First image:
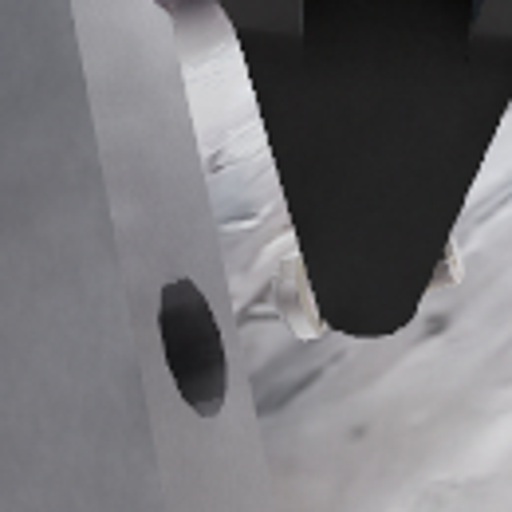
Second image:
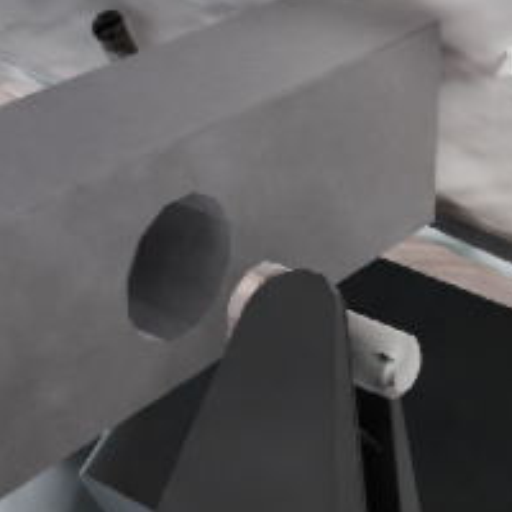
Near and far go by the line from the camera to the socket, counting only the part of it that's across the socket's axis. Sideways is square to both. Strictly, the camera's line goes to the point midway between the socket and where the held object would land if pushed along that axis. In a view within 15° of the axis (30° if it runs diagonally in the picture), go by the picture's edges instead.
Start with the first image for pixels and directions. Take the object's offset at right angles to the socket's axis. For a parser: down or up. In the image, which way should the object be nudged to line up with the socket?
down
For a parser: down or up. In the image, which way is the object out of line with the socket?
up
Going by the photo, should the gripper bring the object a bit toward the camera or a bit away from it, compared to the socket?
A bit toward the camera, 1 mm.
